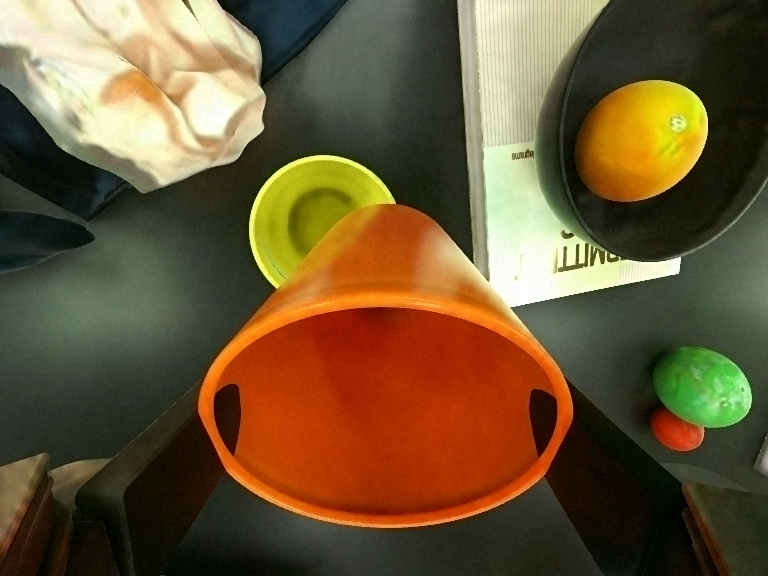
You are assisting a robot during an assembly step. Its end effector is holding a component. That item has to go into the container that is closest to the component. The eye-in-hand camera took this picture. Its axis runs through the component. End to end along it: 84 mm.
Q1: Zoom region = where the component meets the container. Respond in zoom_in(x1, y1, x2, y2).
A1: zoom_in(140, 60, 600, 520)
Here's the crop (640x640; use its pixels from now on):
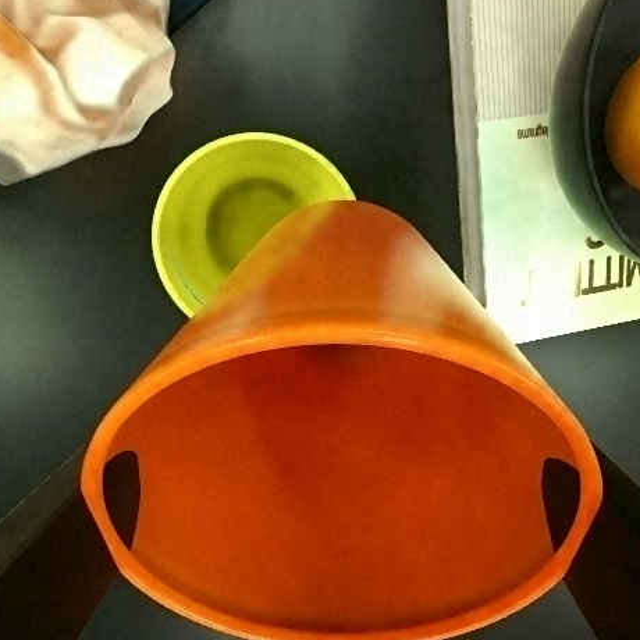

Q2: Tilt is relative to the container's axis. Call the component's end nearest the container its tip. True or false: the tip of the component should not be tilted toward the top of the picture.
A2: True

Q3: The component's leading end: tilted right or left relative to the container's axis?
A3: right

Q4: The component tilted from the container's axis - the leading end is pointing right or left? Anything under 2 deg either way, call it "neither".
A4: right

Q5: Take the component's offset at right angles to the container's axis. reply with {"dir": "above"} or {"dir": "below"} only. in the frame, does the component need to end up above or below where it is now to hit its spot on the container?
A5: {"dir": "above"}

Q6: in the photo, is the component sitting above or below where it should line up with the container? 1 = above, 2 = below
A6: 2
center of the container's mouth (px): (263, 244)
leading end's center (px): (343, 284)
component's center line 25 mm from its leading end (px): (342, 328)
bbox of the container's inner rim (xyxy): [157, 139, 358, 339]
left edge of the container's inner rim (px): (157, 246)
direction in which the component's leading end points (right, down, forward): [0.01, -0.53, 0.85]

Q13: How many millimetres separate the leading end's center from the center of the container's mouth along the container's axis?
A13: Hard to tell when looking along the axis: about 27 to 45 mm. A side view would help.
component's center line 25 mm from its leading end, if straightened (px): (361, 301)
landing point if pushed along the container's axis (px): (326, 270)
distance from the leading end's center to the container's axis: 26 mm
